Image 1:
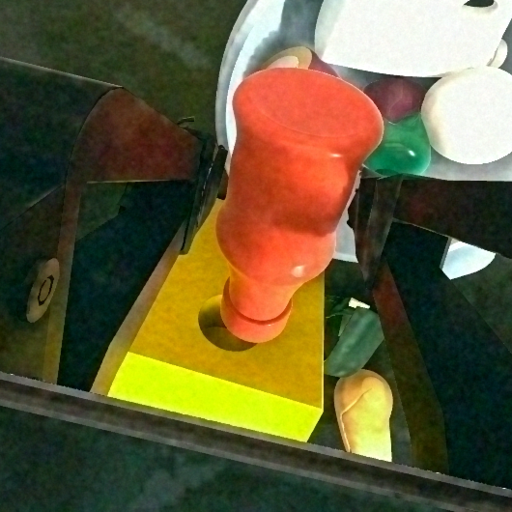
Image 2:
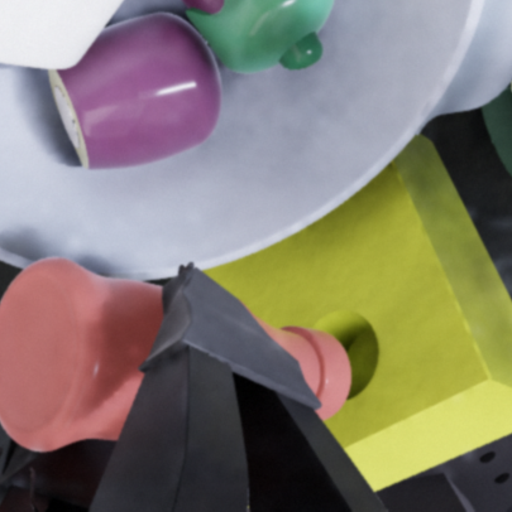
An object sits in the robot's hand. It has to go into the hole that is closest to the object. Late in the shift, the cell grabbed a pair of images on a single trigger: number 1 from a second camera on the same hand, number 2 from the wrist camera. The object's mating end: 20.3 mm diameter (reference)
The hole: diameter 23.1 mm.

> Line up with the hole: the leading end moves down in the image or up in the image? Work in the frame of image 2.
Up
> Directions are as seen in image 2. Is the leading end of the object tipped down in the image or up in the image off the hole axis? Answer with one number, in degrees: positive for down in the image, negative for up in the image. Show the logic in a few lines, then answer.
Leading end at (316, 375)
50 mm back along its center line: (146, 360)
If it were straight, that would be at (151, 322)
The difference has a component of 37.6 px down in the image
At about 5.43 px/mm, that's 37.6 / 5.43 = 6.9 mm
Its back end leans asin(6.9 / 50) = 8° that way, so its leading end points up in the image
So: -8
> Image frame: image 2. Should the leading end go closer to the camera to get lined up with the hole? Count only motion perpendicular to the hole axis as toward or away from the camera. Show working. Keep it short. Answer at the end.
Image 2: leading end at (316, 375), hole at (338, 355)
Image 1: leading end at (253, 312), hole at (231, 321)
Let g be the gap along the axis, d the offset away from image 2's camera, and s the offset downward in image 2
s ≈ 6.1 mm
In image 2 it looks 3.3 mm out along the axis: 0.61 g + 0.79 d - 0.02 s = 3.3
In image 1 it looks 5.4 mm across the axis (right is positive): -0.81 d - 0.59 s = 5.4
Solving: g = 20.0 mm, d = -11.1 mm
So: No
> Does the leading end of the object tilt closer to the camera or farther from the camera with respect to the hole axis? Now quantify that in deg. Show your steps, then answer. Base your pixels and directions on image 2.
If it were straight, the object would be seen about 39° from end-on
It's seen about 38° from end-on
Its back end leans 39 - 38 = 1° closer to the camera, so its leading end points farther from the camera
So: 1 deg farther
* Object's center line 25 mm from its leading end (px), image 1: (268, 258)
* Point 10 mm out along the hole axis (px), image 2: (313, 346)
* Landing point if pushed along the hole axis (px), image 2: (368, 391)
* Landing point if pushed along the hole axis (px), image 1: (238, 354)
